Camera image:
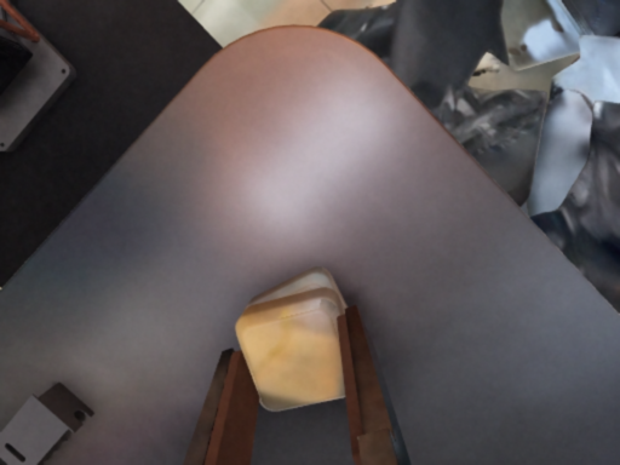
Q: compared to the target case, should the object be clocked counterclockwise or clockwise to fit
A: counterclockwise

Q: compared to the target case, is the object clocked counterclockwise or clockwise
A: clockwise

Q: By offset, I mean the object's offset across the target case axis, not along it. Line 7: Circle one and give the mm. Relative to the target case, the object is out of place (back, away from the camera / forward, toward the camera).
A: Back, away from the camera, 2 mm

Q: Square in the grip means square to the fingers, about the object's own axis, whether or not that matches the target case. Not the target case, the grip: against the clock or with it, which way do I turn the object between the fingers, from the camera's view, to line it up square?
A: against

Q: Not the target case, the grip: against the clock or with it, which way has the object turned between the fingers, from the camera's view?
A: with
